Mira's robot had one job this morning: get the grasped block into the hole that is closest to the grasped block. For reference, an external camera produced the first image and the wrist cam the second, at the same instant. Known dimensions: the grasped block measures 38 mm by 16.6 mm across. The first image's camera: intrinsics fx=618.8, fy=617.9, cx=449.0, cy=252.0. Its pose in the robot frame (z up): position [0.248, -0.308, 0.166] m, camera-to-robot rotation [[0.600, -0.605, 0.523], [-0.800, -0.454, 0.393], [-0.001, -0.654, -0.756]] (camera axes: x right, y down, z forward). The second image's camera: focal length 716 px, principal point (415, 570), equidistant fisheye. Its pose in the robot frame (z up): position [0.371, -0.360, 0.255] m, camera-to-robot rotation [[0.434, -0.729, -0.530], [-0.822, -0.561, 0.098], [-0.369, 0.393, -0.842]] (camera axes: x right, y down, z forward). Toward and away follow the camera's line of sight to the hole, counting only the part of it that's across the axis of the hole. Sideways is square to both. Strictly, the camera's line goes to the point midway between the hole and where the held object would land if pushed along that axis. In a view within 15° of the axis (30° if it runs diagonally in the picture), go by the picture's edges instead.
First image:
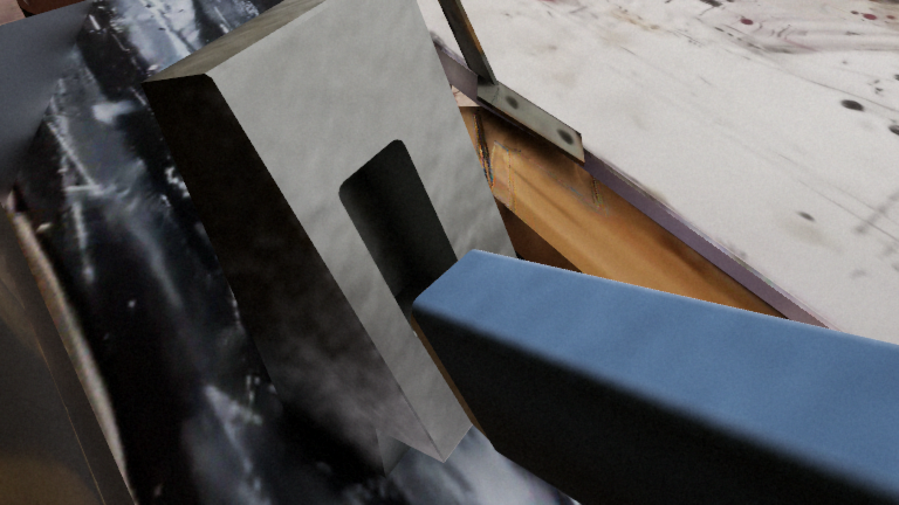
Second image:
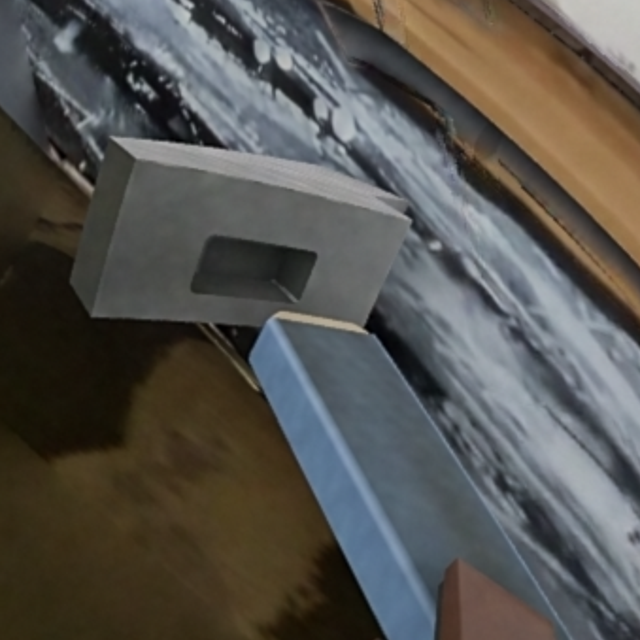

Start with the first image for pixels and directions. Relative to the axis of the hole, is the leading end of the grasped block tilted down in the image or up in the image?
up
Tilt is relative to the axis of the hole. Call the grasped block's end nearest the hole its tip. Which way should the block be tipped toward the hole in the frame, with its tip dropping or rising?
dropping
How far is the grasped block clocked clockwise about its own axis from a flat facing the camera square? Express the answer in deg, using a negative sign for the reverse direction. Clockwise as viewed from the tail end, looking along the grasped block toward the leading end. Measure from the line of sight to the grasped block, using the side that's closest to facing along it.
29
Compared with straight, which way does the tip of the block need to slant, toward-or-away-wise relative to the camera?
Toward the camera
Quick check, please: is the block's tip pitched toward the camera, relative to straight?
No
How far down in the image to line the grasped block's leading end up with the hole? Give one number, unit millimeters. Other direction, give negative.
-17
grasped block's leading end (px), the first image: (472, 348)
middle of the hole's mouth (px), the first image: (410, 243)
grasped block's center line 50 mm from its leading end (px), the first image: (726, 459)
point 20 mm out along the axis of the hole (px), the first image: (484, 256)
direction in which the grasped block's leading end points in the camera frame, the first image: [-0.58, -0.14, 0.80]
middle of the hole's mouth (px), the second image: (256, 271)
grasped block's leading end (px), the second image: (308, 338)
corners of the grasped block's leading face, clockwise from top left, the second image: (272, 309), (362, 325), (340, 363), (252, 352)
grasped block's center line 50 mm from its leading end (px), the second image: (376, 455)
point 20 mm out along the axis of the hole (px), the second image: (287, 299)
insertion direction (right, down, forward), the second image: [-0.59, -0.67, 0.45]
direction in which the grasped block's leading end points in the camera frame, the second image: [-0.44, -0.79, 0.43]
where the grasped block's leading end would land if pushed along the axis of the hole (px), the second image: (276, 308)
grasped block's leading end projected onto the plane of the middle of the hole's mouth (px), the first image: (399, 325)
